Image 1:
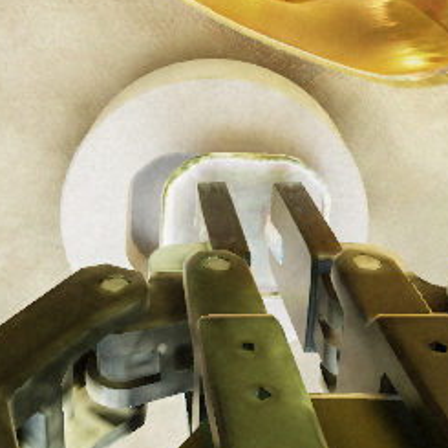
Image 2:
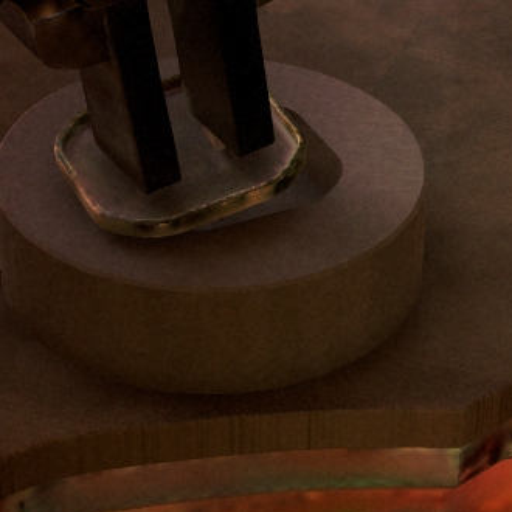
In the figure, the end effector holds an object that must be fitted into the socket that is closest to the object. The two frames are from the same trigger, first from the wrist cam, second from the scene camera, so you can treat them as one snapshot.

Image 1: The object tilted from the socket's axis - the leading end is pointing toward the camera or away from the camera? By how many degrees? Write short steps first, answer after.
Leading end at (242, 224)
10 mm back along its center line: (249, 238)
If it were straight, that would be at (243, 242)
The difference has a component of 3.4 px toward the camera
At about 3.99 px/mm, that's 3.4 / 3.99 = 0.9 mm
Its back end leans asin(0.9 / 10) = 5° that way, so its leading end points away from the camera
Final answer: Away, 5°
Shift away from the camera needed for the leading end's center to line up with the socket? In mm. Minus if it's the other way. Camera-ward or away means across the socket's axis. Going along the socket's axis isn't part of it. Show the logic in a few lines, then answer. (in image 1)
Image 1: leading end at (242, 224), socket at (209, 227)
Image 2: leading end at (182, 157), socket at (213, 161)
Let g be the gap along the axis, d the offset away from image 1's camera, and s the offset to the right in image 1
s ≈ 7.9 mm
In image 1 it looks -1.0 mm out along the axis: 0.4 g + 0.92 d - 0.05 s = -1.0
In image 2 it looks 0.8 mm out along the axis: 0.84 g + 0.47 d - 0.27 s = 0.8
Solving: g = 5.1 mm, d = -2.9 mm
Final answer: 2.9
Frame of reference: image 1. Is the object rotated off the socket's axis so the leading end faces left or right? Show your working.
Leading end at (242, 224)
10 mm back along its center line: (249, 238)
If it were straight, that would be at (243, 242)
The difference has a component of 6.1 px right
At about 4.39 px/mm, that's 6.1 / 4.39 = 1.4 mm
Its back end leans asin(1.4 / 10) = 8° that way, so its leading end points left
Final answer: Left
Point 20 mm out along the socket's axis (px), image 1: (208, 262)
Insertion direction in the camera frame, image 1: [0.13, -0.30, 0.94]
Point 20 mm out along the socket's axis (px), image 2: (212, 65)
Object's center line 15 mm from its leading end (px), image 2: (173, 91)
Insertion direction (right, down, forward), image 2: [-0.08, 0.81, 0.59]
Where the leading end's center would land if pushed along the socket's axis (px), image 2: (182, 181)
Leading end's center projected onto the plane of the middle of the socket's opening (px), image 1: (241, 216)
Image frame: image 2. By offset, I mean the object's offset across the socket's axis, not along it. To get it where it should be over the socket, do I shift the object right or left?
right
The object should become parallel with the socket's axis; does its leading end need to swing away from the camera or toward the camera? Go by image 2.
Toward
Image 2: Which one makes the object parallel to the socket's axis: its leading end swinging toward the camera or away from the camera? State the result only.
Toward
